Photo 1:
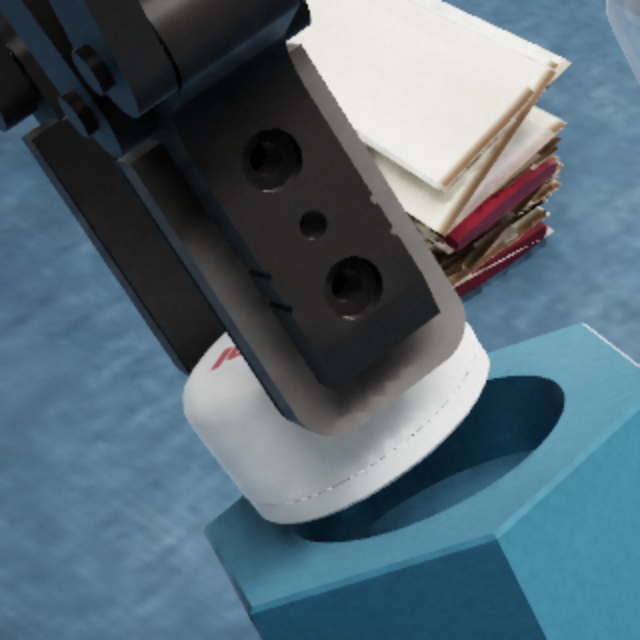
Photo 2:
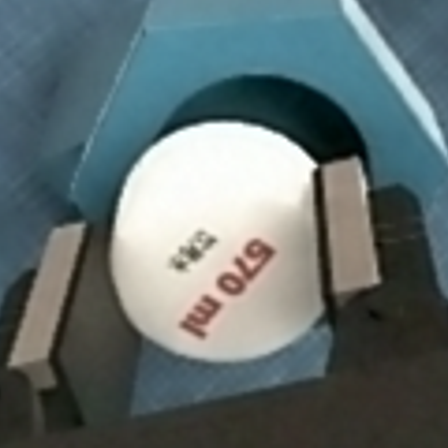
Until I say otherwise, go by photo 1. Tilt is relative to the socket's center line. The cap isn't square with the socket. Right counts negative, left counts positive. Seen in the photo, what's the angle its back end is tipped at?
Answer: 8°

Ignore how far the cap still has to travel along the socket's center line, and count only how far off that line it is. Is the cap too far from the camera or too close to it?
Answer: Too far from the camera, by 5.0 mm.

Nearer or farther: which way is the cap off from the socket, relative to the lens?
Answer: Farther

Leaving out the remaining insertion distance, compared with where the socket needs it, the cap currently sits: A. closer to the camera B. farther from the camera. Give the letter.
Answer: B

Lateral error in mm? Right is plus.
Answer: -4.2 mm

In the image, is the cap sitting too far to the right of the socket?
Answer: No
